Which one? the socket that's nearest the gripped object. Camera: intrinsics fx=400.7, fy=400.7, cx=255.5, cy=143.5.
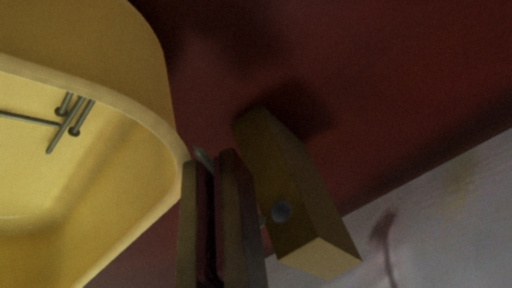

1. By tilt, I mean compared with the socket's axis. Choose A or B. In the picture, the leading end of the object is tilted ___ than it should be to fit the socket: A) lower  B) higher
A

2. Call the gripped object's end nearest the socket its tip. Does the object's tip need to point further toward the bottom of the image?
No

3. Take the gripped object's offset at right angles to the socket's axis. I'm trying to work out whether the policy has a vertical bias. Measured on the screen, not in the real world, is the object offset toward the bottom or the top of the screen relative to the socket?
Bottom

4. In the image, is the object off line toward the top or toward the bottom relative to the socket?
Toward the bottom

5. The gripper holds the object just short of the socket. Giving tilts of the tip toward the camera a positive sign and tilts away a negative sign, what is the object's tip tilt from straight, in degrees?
-7°

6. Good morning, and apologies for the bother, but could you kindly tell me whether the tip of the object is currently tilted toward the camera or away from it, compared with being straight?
Away

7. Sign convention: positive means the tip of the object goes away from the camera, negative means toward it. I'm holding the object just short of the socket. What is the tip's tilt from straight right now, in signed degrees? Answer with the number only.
7
